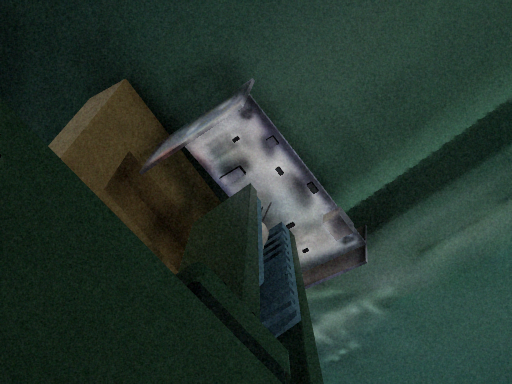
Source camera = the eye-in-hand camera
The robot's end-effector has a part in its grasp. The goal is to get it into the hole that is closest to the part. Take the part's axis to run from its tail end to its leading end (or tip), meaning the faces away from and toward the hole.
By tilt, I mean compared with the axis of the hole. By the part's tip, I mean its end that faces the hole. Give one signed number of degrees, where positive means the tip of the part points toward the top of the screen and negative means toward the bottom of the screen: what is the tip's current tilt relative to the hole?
-8
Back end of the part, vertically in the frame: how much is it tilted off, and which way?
8°, up
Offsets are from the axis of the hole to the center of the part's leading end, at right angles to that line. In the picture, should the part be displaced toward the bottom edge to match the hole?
Yes
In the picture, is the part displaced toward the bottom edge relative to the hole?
No
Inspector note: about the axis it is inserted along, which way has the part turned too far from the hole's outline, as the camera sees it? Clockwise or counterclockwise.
clockwise
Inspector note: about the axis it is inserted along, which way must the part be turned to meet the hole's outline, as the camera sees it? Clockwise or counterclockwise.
counterclockwise
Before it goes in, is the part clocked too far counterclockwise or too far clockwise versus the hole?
clockwise
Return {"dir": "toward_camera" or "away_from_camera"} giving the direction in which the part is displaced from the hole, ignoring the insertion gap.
{"dir": "away_from_camera"}
